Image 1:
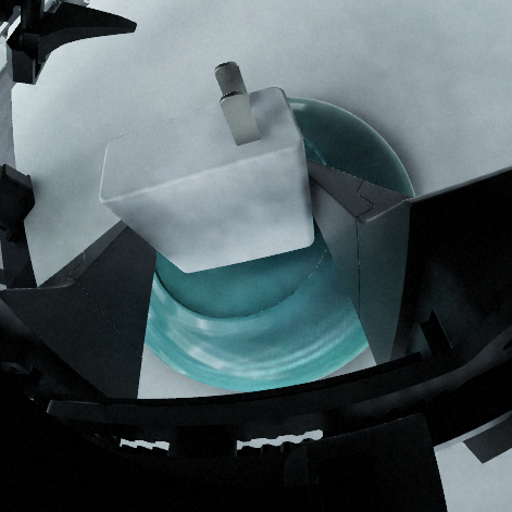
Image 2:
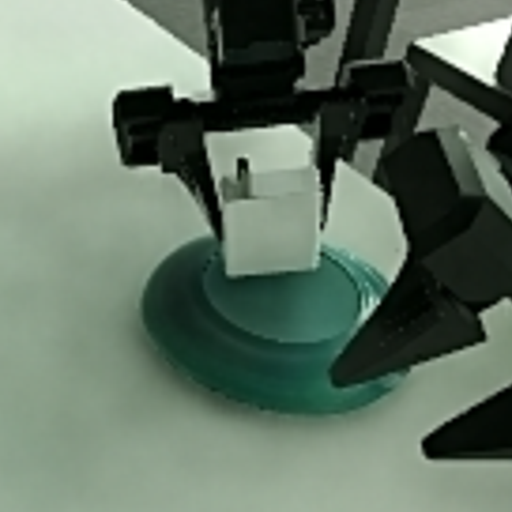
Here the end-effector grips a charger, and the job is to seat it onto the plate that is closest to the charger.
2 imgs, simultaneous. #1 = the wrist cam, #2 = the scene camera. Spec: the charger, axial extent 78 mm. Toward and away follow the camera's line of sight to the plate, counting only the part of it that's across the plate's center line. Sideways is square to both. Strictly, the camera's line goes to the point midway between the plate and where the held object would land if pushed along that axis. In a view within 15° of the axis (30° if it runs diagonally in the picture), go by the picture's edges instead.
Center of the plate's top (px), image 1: (233, 212)
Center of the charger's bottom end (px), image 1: (243, 234)
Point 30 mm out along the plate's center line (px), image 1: (203, 185)
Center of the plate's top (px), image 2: (279, 288)
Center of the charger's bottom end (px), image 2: (269, 259)
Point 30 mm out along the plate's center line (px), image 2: (288, 251)
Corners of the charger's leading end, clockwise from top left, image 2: (222, 251), (311, 242), (318, 269), (226, 277)
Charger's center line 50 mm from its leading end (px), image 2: (270, 199)
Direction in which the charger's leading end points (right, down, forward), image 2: [0.12, 0.66, 0.74]
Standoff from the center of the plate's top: 9.2 mm
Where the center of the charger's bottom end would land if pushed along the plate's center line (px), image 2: (266, 270)
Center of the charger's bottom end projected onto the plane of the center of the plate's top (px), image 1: (250, 240)
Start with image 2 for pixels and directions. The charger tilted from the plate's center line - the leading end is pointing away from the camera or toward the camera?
Away
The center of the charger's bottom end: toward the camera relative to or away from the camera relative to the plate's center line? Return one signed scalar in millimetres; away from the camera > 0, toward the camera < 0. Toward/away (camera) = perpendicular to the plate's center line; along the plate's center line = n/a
14.6
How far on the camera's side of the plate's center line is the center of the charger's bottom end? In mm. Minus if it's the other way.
-14.6
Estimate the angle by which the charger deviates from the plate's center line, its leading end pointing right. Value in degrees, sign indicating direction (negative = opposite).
9
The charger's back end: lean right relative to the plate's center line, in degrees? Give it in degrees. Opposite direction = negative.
-9
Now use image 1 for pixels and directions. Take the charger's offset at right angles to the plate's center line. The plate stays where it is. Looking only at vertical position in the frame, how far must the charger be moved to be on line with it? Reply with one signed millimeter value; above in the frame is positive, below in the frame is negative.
+5.1 mm
